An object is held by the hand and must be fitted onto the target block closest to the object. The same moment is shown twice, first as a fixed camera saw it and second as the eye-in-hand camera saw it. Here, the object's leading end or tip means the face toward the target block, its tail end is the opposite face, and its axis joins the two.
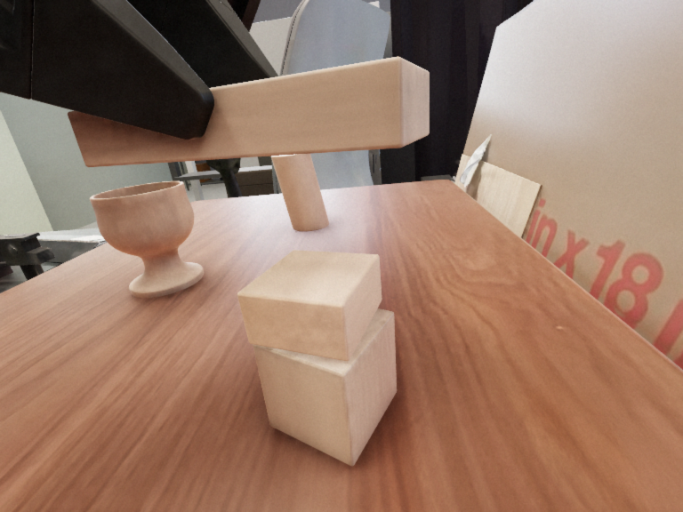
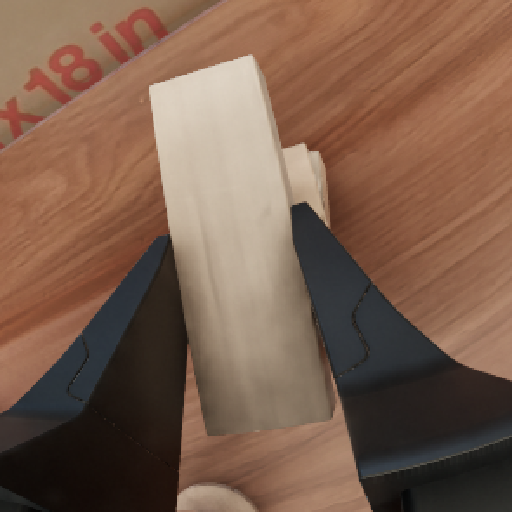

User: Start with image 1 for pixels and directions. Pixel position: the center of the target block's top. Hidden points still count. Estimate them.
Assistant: (312, 271)

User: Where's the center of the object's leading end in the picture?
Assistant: (247, 152)

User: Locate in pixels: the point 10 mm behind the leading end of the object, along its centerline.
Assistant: (240, 111)

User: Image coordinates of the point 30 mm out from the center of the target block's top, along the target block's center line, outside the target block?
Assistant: (295, 154)

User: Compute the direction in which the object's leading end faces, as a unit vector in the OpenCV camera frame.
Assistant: [0.09, 0.92, 0.37]

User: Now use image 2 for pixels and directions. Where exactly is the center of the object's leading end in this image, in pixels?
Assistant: (246, 245)

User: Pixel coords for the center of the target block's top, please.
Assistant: (273, 194)

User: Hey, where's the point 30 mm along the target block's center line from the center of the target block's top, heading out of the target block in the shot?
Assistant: (254, 176)

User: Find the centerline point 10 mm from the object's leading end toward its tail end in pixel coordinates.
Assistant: (236, 243)

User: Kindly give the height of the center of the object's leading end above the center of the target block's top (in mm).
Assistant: 31

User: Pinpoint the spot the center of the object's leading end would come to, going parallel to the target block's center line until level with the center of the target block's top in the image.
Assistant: (267, 250)

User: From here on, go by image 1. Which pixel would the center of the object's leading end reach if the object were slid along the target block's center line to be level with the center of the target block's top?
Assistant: (268, 259)

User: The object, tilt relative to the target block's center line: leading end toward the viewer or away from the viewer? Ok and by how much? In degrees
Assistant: 0°

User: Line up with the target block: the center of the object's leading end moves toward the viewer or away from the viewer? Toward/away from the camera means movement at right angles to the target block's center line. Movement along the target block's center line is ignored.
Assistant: Toward

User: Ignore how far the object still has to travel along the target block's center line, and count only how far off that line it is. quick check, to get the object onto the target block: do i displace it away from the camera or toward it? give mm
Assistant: toward the camera, 14 mm
